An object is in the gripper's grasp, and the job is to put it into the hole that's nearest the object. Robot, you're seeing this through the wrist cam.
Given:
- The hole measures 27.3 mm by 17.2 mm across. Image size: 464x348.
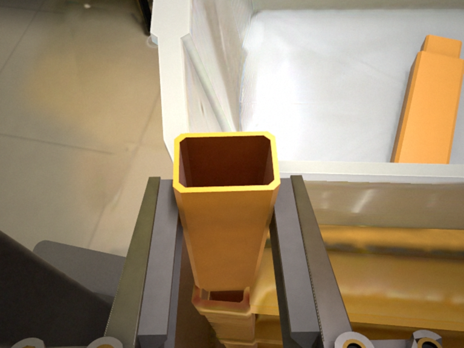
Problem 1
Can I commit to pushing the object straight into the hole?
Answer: No. Tilt the object's rear end 5 deg left, pivoting on its bottom. Twist it 8 deg clockwise, as seen from its rear end. Shift the object 2.1 mm left and 4.3 mm down in the image. Then push it straight in.
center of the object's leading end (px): (224, 277)
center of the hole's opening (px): (222, 287)
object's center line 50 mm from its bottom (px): (225, 251)
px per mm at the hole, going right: 1.6
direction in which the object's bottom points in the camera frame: [-0.02, 0.48, 0.88]
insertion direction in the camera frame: [0.06, 0.47, 0.88]
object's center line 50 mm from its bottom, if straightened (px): (217, 251)
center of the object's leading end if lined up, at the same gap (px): (221, 284)
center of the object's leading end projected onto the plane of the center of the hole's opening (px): (225, 280)
